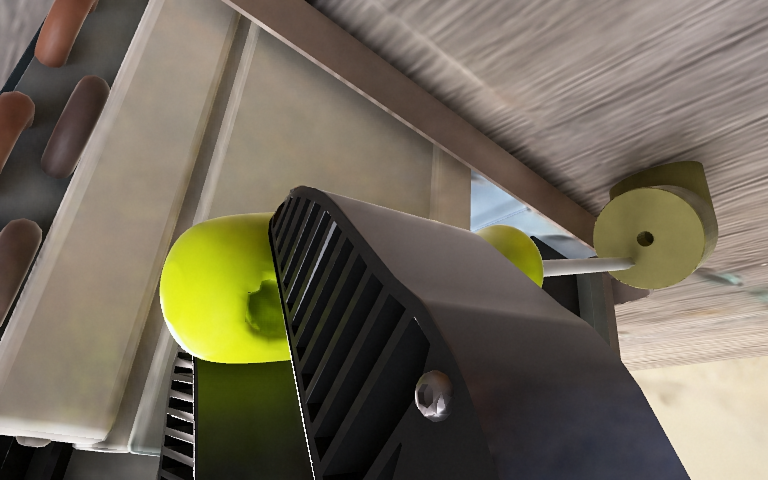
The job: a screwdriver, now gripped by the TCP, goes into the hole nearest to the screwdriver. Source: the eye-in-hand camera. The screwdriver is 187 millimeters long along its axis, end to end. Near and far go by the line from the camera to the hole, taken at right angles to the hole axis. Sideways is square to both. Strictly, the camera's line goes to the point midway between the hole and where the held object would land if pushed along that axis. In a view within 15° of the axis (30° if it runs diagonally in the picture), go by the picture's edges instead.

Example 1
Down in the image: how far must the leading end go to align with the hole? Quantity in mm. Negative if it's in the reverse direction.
-6.7
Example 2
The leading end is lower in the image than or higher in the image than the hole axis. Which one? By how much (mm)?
6.7 mm lower
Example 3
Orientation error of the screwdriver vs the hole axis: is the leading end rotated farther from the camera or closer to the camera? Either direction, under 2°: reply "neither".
neither
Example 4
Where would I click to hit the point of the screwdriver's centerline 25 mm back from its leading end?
[609, 264]
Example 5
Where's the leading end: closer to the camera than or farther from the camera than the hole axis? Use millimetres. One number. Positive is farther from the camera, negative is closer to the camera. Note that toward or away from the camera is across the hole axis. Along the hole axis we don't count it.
8.3
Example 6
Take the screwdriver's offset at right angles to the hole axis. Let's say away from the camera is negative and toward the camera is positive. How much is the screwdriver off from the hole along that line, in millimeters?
-8.3 mm
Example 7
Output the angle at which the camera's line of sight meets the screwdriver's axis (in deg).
19
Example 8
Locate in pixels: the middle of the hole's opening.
[645, 238]
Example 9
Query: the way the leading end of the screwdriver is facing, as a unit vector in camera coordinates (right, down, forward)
[0.71, 0.01, 0.71]
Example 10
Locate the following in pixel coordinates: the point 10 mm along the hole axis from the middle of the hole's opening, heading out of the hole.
[638, 241]
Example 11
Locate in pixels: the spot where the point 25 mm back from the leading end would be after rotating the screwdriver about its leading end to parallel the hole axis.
[614, 272]
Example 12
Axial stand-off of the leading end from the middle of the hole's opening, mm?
0.7 mm
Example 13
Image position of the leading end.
[633, 262]
